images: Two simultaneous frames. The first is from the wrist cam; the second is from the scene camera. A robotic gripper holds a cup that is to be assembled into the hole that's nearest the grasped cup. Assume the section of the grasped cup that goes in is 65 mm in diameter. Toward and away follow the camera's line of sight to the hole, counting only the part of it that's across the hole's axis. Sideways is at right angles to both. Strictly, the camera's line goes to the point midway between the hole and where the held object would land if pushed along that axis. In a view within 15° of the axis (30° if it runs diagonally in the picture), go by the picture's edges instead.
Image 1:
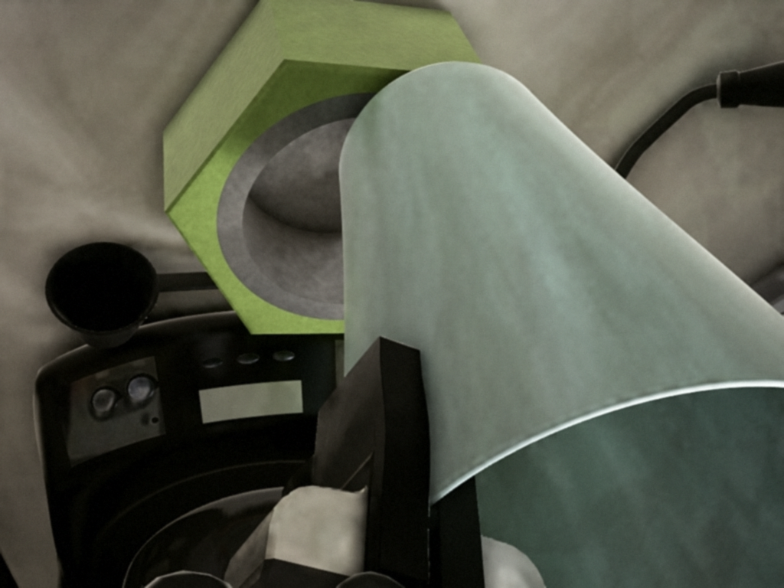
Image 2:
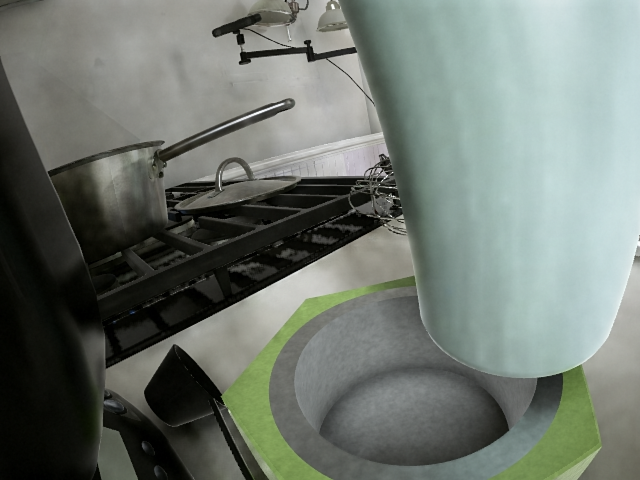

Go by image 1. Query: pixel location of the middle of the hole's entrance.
(359, 219)

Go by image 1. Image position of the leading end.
(442, 156)

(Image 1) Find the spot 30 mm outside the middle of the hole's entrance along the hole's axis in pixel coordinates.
(380, 287)

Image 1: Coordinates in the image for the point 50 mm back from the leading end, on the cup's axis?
(492, 268)

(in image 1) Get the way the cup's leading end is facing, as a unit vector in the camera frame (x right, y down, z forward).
[-0.18, -0.64, 0.75]

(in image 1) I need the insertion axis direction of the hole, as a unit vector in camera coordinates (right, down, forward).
[-0.21, -0.67, 0.71]

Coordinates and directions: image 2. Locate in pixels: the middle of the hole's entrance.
(415, 358)

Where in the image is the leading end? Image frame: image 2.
(515, 316)

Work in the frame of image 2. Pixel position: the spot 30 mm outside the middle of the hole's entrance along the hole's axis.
(412, 260)

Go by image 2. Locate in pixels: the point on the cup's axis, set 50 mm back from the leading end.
(519, 138)

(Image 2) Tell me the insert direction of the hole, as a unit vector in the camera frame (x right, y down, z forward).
[0.17, 0.93, 0.33]

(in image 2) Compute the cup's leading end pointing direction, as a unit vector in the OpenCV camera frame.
[0.16, 0.95, 0.27]

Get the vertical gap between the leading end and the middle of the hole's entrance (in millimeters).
5.3 mm

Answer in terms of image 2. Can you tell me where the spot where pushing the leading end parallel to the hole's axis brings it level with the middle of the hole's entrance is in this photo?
(513, 331)

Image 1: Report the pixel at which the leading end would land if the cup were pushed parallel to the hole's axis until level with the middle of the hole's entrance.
(437, 146)

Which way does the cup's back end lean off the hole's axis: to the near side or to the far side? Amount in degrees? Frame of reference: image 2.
far side, 3 degrees

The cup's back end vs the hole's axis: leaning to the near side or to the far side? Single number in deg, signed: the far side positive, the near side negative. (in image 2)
3

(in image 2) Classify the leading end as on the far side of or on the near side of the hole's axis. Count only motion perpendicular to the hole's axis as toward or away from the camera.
far side

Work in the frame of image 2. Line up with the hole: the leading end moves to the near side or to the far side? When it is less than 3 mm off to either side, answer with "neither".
near side

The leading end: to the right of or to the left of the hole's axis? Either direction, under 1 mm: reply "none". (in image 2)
right

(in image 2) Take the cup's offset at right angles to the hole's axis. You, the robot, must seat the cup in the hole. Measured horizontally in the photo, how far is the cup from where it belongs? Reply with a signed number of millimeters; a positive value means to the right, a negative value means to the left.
+28.1 mm

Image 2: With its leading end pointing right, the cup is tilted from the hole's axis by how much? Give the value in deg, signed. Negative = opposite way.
1

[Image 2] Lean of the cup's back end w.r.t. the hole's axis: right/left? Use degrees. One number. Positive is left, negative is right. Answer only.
1

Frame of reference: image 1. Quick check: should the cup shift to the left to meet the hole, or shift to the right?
It should shift to the left.

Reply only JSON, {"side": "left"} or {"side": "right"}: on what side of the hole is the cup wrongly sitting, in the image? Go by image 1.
{"side": "right"}
